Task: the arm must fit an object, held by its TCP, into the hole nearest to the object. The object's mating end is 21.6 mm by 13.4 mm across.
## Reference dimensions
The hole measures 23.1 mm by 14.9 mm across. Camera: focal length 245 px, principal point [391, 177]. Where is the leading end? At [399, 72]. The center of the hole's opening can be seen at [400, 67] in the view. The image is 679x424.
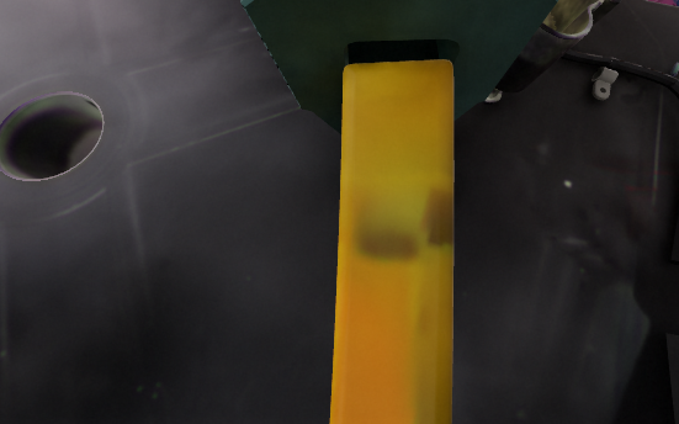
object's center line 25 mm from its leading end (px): [393, 195]
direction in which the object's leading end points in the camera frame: [0.05, -1.00, 0.08]
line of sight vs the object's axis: 62.1°
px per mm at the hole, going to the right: 4.7
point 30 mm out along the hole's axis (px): [415, 207]
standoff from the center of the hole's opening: 2 mm
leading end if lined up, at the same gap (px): [401, 77]
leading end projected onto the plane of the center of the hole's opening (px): [398, 62]

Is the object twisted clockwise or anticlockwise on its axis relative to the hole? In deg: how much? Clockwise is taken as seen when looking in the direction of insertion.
8.4° anticlockwise

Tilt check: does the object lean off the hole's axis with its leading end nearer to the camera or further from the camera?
nearer

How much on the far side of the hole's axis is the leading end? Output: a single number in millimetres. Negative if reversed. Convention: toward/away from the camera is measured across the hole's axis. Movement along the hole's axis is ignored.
-2

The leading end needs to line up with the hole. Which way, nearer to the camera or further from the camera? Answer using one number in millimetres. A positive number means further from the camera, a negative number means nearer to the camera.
2

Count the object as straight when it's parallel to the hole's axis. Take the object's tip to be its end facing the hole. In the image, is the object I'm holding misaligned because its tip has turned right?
Yes

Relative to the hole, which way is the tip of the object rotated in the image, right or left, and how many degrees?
Right, 8.6 degrees

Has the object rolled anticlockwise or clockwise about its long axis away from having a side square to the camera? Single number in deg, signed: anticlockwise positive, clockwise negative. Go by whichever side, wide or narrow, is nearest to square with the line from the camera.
5.0
